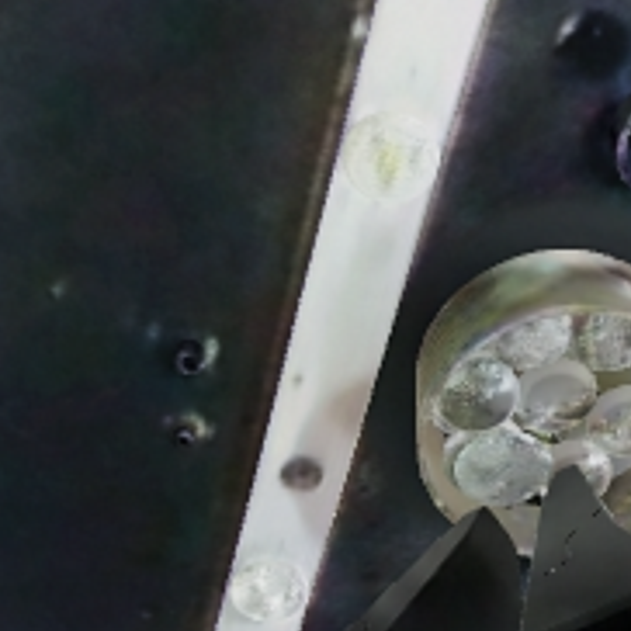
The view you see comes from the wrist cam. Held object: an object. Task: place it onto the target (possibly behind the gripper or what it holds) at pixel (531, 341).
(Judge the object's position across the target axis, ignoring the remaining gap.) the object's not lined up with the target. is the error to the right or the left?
to the left

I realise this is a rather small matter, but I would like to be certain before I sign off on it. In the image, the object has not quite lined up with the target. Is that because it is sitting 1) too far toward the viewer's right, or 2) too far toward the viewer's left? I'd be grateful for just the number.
2

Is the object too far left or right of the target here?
left

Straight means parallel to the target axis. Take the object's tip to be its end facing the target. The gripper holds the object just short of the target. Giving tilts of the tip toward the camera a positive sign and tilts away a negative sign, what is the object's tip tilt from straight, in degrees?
+11°

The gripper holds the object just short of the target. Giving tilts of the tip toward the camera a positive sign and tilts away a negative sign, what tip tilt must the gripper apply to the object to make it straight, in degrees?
-11°

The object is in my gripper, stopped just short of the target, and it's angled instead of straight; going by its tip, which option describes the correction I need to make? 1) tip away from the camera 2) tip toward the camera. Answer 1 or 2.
1

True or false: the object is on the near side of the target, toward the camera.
False

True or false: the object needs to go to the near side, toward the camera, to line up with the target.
True
